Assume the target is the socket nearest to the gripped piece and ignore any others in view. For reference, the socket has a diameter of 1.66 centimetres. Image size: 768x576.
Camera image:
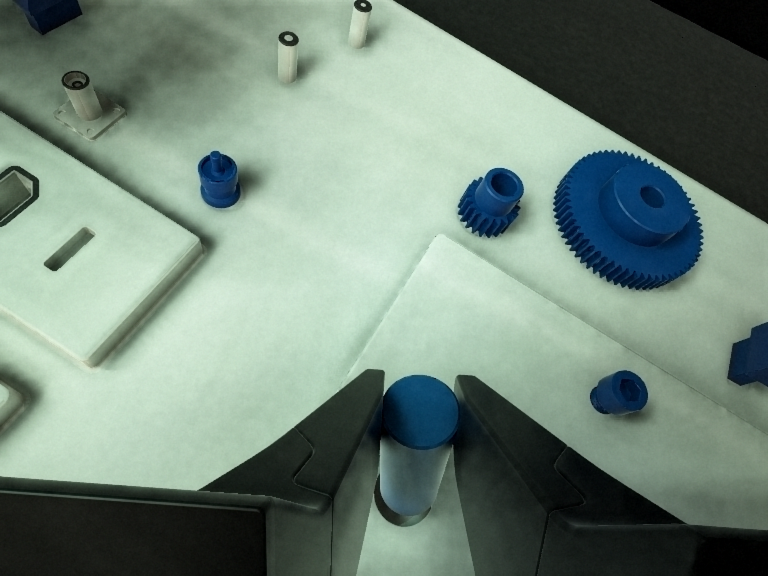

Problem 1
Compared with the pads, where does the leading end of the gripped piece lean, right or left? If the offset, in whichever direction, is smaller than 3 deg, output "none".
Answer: none
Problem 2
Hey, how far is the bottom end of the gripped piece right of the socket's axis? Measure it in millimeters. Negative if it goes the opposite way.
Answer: 0.5
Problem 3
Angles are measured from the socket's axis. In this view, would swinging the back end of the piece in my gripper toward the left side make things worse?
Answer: Yes
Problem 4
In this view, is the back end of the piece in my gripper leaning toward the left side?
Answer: Yes
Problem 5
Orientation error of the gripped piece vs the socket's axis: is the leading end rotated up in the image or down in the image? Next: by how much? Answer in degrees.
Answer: down, 14 deg
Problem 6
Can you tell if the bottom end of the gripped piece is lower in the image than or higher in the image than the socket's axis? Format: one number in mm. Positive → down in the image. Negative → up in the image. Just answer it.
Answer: -1.6
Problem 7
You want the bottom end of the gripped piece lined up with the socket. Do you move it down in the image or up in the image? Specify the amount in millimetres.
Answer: down, 1.6 mm
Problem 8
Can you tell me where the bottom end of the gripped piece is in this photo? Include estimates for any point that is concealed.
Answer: (408, 485)
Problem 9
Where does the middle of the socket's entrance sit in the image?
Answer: (404, 492)
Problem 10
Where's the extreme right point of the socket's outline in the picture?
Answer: (433, 492)
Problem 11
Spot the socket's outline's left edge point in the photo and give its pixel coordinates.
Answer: (374, 492)
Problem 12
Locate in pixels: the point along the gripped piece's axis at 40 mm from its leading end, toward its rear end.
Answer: (417, 427)
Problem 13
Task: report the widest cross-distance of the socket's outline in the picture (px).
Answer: 66 px
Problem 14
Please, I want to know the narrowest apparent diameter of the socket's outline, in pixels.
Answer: 58 px
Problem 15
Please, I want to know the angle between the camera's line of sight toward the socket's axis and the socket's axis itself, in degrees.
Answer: 14 deg
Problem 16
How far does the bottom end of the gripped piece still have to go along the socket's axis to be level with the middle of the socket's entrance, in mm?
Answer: Unclear when looking along the axis: about 0 to 11 mm. A look from the side would settle it.
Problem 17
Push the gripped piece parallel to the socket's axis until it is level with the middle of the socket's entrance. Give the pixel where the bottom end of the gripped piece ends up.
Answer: (405, 486)
